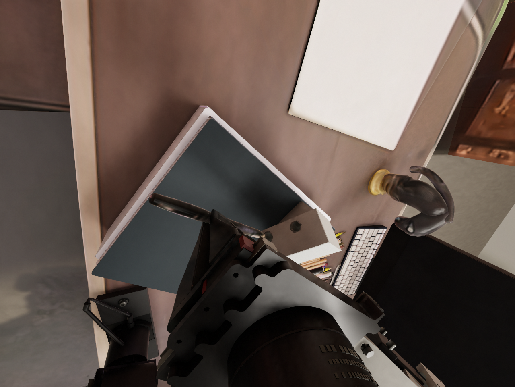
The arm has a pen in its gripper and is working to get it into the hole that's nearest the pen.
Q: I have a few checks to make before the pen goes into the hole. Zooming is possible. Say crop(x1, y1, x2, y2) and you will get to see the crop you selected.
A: crop(230, 190, 330, 290)
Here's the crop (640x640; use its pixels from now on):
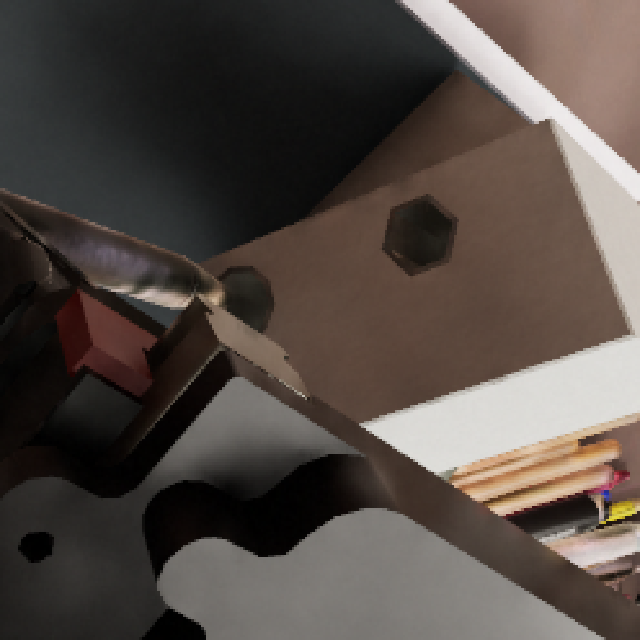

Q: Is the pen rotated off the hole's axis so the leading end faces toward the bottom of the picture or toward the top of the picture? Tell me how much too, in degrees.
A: 1.2 degrees up

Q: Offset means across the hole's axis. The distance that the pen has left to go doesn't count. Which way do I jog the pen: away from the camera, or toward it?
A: toward

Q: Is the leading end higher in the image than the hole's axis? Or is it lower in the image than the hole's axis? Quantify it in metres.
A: 0.0005 m higher

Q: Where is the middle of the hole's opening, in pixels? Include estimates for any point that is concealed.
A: (237, 305)

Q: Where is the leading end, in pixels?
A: (224, 297)

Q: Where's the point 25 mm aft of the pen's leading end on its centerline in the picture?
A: (152, 273)

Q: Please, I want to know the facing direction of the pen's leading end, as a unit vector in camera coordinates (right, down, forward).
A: [0.55, 0.35, 0.76]

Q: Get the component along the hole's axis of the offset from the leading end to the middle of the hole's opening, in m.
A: 0.0028

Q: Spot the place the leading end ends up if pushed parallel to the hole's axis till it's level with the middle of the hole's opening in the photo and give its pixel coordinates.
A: (231, 300)

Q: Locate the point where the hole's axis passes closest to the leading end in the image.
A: (230, 303)
